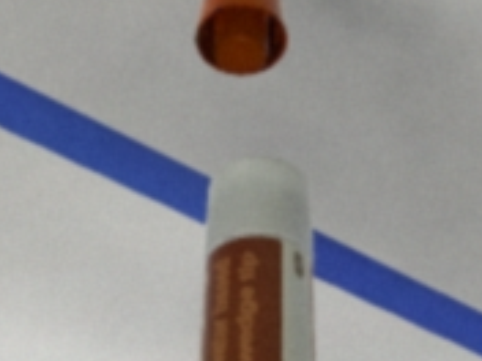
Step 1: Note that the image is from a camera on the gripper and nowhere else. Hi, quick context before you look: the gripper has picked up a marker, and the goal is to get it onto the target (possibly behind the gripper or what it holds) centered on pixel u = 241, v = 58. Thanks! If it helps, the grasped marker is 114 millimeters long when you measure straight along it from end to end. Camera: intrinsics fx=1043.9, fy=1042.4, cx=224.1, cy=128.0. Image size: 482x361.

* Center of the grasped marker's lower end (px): (259, 191)
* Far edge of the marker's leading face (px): (259, 224)
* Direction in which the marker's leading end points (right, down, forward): [0.04, -0.69, 0.72]
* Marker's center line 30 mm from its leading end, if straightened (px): (259, 337)
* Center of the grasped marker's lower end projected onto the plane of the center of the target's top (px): (259, 66)
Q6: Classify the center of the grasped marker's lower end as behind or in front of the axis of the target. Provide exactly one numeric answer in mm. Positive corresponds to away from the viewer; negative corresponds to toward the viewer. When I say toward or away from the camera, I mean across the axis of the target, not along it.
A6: 2.1
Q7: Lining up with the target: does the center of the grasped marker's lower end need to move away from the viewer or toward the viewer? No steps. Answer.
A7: Toward
